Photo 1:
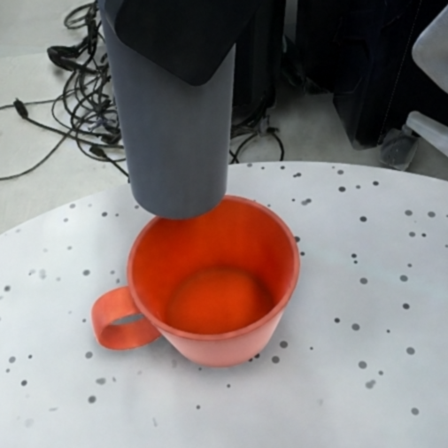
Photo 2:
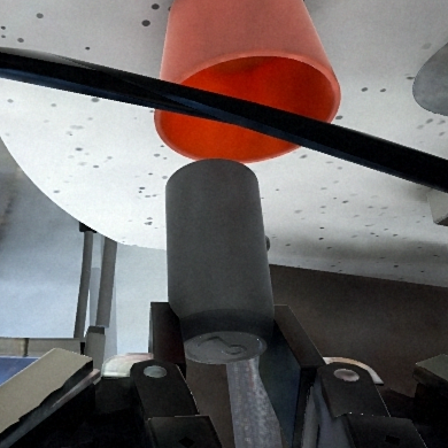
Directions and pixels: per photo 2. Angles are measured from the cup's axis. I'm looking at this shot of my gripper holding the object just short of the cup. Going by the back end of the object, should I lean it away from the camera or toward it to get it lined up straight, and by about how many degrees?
Away from the camera, 8.0°
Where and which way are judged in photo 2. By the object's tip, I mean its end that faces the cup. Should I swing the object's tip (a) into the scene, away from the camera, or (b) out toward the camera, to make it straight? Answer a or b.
b
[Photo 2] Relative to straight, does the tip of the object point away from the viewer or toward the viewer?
away
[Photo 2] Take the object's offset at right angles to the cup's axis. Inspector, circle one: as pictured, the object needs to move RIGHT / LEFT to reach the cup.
Right
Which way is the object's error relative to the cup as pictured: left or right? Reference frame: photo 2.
Left
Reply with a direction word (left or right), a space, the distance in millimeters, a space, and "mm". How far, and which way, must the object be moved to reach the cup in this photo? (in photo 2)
right 12.6 mm
